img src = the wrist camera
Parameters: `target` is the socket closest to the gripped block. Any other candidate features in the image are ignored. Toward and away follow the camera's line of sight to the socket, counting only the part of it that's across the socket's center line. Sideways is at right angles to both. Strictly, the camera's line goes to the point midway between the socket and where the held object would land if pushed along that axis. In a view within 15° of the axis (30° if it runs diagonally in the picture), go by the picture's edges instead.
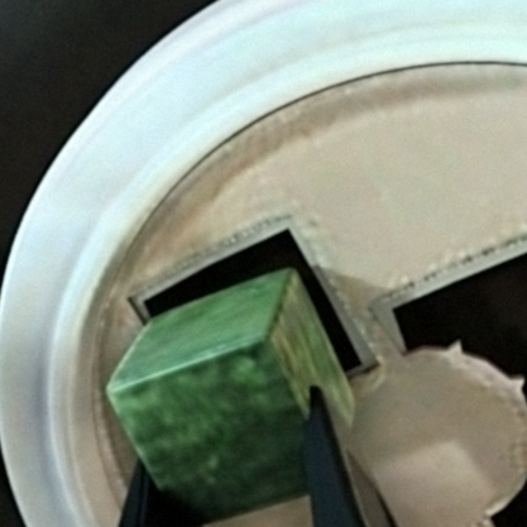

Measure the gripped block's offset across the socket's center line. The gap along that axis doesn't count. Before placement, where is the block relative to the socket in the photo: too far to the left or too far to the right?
It's too far to the right.
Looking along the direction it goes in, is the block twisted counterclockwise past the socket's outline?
No.
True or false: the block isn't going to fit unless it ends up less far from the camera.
True
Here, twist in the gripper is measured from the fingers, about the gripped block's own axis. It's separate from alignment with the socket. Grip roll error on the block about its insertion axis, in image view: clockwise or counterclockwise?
clockwise
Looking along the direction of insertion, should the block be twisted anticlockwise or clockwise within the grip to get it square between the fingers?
anticlockwise
